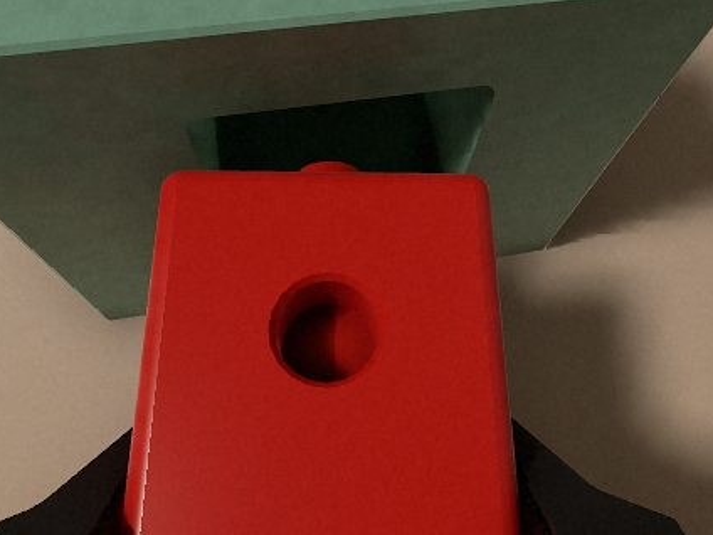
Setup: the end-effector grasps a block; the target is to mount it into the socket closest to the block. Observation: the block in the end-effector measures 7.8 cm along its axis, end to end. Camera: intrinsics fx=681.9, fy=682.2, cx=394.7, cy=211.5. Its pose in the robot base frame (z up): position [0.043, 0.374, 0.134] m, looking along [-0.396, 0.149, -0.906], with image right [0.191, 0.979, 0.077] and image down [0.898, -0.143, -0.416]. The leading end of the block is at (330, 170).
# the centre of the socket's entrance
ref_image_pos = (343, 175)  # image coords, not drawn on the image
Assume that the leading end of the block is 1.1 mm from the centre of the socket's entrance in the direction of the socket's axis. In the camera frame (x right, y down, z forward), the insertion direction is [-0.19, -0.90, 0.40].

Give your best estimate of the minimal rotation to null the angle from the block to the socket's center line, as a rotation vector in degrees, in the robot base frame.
[0, -1, 9]
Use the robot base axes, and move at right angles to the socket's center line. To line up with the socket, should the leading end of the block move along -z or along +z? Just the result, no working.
-z
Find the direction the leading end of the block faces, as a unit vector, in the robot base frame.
[-0.99, 0.16, 0.02]
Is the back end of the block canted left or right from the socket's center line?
left
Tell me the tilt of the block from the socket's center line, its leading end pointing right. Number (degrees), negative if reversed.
9
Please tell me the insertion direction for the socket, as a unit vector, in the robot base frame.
[-1.00, 0.00, 0.00]
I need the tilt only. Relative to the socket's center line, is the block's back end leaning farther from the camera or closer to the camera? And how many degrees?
0°
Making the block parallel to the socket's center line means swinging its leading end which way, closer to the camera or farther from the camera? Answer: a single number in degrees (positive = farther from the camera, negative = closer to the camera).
0
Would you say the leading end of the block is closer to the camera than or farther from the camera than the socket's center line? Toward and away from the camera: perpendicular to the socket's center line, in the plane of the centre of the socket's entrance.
closer
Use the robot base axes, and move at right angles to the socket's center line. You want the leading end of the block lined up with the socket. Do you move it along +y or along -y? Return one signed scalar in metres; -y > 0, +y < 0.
-0.0021
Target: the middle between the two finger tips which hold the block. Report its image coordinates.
(328, 394)
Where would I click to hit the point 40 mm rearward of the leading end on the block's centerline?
(327, 494)
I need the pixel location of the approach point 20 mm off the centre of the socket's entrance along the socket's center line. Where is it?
(368, 312)
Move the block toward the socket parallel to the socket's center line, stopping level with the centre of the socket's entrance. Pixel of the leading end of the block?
(328, 163)
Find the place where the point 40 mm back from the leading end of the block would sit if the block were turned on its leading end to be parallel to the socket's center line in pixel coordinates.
(385, 487)
